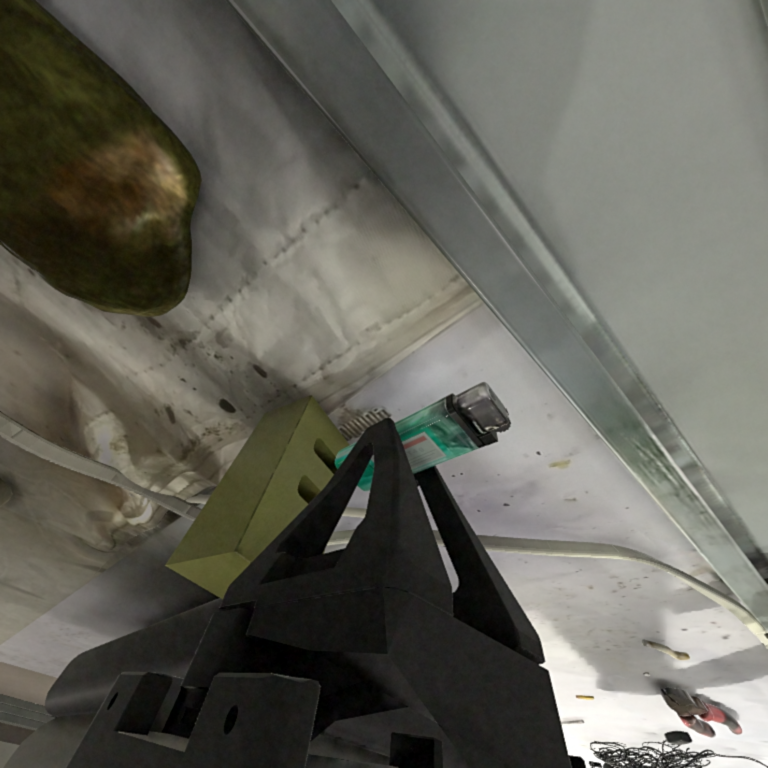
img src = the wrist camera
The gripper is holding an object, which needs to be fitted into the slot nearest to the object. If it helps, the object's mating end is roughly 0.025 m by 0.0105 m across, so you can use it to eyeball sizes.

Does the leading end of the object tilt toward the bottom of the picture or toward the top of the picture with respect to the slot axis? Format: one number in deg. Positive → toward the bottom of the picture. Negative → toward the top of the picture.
6
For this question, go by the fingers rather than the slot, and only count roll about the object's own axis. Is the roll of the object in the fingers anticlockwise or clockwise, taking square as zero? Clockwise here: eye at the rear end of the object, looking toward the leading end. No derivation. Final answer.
clockwise
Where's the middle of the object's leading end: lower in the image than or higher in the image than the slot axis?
higher
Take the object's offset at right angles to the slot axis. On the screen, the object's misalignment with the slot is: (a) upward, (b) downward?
(a) upward
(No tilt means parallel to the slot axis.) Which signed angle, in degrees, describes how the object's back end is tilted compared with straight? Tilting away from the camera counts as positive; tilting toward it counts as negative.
-12°
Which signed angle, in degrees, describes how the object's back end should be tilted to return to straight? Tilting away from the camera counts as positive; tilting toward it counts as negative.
+12°
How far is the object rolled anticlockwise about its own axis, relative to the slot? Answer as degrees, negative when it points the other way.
-3
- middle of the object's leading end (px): x=352, y=471
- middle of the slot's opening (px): x=314, y=496
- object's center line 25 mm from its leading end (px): x=390, y=454
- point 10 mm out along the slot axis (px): x=330, y=492
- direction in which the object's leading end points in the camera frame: [-0.75, 0.45, 0.48]
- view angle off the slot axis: 53°
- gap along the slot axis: 26 mm
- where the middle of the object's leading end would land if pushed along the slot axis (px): x=310, y=483
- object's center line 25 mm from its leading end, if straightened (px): x=397, y=459
